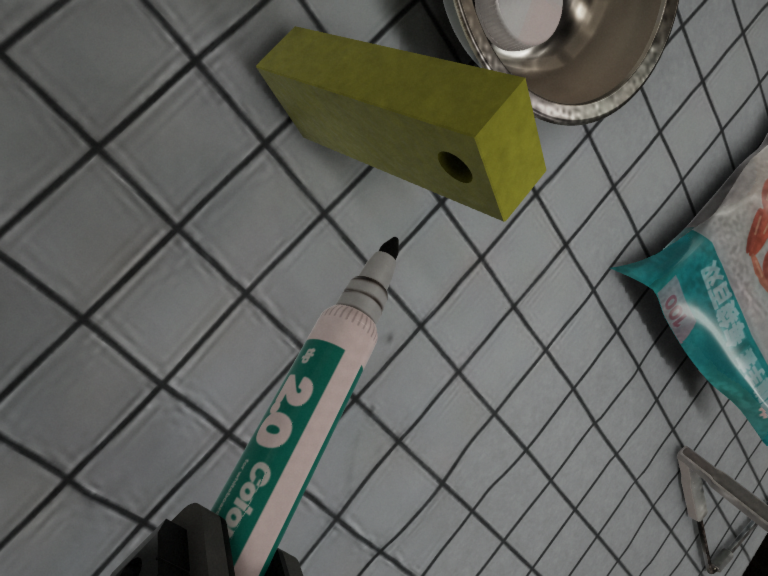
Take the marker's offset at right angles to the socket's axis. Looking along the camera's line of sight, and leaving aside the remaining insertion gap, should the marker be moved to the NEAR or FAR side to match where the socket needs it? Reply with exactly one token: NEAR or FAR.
NEAR

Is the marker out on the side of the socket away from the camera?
Yes

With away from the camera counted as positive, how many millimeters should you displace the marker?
-2.2 mm

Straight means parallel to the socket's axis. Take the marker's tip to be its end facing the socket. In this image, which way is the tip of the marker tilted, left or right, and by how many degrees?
Left, 10 degrees

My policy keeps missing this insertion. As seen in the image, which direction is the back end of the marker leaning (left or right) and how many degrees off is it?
Right, 10 degrees

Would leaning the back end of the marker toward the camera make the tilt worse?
Yes
